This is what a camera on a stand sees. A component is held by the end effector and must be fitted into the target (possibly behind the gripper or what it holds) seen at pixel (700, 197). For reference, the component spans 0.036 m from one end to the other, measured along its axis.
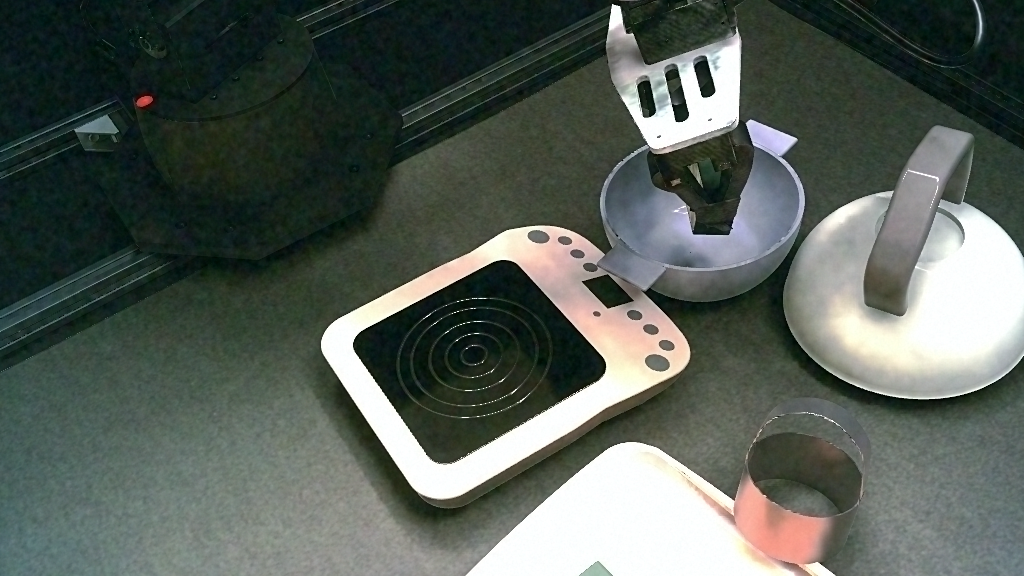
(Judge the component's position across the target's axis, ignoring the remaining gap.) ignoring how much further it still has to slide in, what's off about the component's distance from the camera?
it's too close

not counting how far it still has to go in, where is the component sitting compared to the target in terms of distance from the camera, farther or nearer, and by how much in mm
nearer, 18 mm

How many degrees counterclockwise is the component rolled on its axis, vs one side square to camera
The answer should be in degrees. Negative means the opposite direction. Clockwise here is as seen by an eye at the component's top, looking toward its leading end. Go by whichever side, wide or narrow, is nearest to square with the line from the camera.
18.8

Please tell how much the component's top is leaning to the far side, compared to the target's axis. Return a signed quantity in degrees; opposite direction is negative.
2.0

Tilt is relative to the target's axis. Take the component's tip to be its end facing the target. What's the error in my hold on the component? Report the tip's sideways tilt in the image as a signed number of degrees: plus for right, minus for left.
-10.4°

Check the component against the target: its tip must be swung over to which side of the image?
Right
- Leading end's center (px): [706, 214]
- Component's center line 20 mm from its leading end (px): [712, 189]
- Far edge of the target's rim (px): [701, 134]
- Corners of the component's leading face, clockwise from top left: [683, 194], [718, 194], [729, 236], [692, 235]
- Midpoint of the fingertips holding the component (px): [718, 199]
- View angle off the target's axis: 47.2 degrees
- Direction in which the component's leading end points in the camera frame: [-0.06, 0.69, 0.72]
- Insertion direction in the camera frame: [0.12, 0.68, 0.73]
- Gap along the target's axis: 3 mm
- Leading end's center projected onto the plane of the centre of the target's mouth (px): [706, 218]
